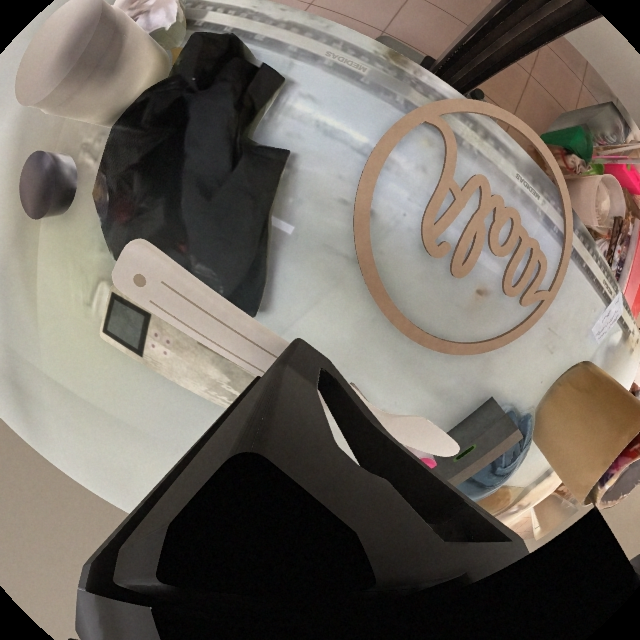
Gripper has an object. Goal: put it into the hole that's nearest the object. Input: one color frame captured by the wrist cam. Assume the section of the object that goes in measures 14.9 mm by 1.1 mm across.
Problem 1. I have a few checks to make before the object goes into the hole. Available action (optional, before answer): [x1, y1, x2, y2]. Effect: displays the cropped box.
[410, 400, 510, 500]
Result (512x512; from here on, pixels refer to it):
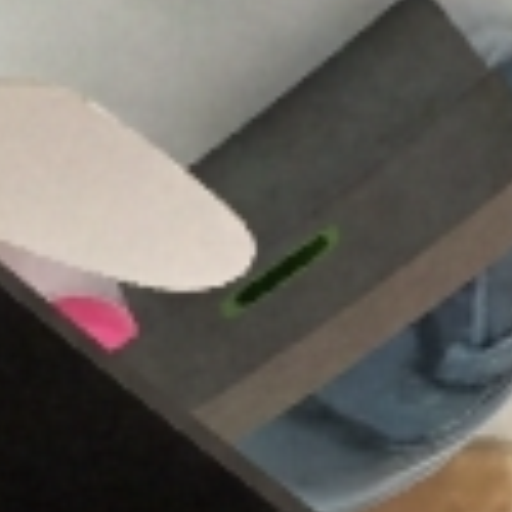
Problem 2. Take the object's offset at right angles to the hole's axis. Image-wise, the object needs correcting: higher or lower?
Higher
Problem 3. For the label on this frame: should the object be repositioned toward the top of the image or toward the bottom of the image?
Top
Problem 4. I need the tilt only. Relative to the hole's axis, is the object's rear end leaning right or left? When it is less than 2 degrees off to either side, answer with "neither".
neither
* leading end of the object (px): (232, 275)
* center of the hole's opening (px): (280, 272)
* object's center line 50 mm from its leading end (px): (56, 184)
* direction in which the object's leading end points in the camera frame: [0.70, 0.53, 0.49]
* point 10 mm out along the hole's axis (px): (258, 258)
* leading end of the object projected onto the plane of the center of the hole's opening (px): (312, 321)
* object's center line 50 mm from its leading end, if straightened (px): (58, 171)
